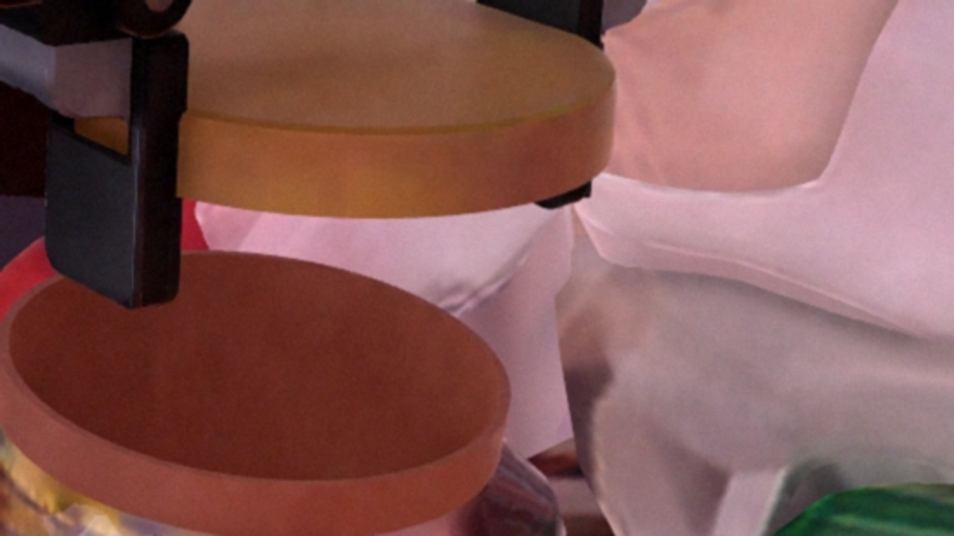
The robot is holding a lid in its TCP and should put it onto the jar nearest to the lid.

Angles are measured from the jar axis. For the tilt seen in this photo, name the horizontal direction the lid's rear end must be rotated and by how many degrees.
Right, 5°
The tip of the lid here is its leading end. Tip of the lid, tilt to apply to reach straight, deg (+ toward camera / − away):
-5°
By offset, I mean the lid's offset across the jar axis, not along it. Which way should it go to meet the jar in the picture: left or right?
Left
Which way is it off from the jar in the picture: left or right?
Right
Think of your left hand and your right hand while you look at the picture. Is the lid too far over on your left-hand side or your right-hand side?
It's too far over on the right-hand side.
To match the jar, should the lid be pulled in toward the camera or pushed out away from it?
Pulled in
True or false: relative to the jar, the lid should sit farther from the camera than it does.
False
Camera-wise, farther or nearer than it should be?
Farther
